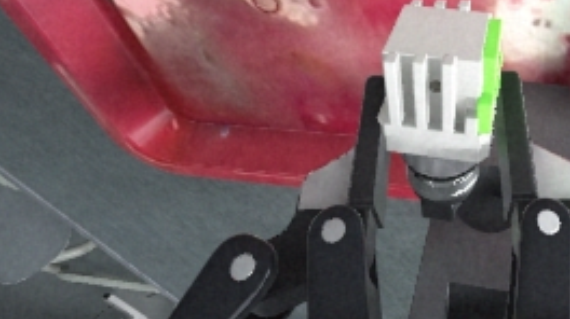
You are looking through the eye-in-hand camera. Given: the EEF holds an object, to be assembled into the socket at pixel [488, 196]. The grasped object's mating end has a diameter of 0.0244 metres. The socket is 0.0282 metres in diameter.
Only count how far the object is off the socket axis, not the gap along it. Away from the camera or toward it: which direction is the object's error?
Toward the camera.

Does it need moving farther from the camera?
Yes.

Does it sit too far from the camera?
No.

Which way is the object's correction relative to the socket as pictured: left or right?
Right

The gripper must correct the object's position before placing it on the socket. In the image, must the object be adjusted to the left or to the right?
To the right

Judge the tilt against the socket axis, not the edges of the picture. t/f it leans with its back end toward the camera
false

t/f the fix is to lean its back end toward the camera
true
